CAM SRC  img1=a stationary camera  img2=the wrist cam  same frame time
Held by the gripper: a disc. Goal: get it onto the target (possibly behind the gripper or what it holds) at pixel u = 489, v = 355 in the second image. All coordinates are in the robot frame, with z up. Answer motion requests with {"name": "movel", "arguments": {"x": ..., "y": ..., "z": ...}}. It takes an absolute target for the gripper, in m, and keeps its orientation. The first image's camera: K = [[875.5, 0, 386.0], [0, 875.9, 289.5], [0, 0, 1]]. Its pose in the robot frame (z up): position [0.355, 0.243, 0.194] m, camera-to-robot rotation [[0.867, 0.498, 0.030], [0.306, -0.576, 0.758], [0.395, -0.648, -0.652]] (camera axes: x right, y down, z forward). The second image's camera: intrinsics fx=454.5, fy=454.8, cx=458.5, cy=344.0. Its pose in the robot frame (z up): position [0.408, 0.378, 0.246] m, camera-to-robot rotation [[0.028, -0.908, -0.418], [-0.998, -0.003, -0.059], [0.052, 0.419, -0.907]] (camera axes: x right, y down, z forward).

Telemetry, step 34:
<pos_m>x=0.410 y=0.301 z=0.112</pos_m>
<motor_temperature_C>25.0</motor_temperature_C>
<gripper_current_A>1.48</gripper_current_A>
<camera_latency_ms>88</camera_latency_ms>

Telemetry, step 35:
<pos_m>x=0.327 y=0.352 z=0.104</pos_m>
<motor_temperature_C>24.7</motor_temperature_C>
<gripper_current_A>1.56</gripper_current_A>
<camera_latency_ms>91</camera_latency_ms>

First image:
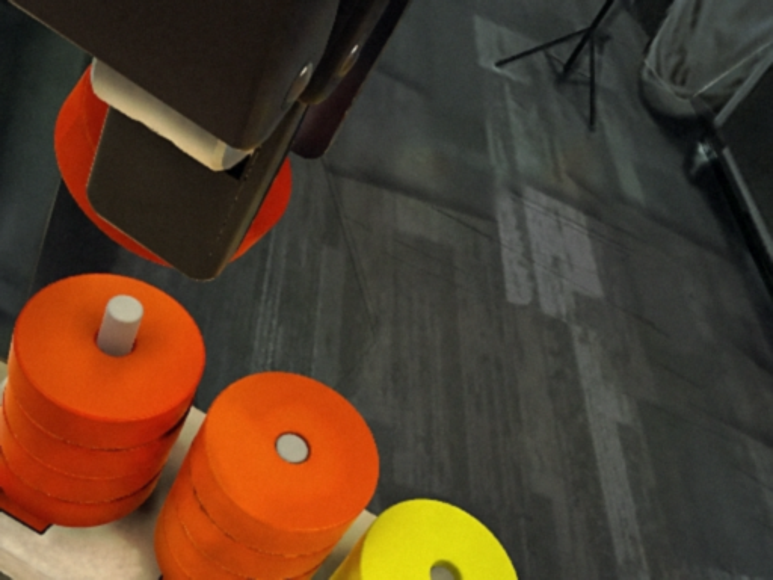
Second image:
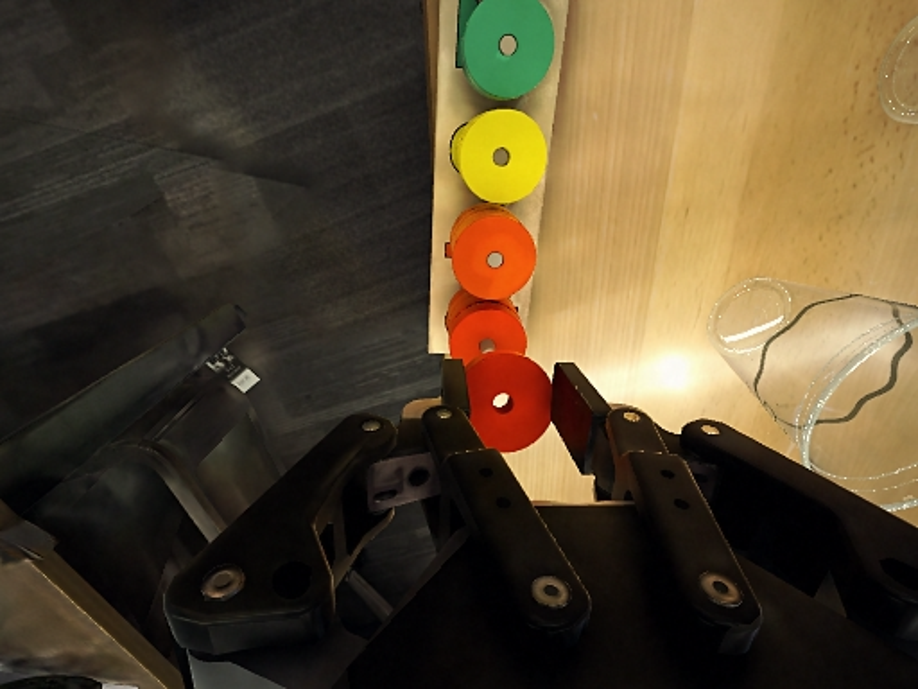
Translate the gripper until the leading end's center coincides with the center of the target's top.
{"name": "movel", "arguments": {"x": 0.328, "y": 0.352, "z": 0.069}}
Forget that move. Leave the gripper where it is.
{"name": "movel", "arguments": {"x": 0.327, "y": 0.352, "z": 0.104}}
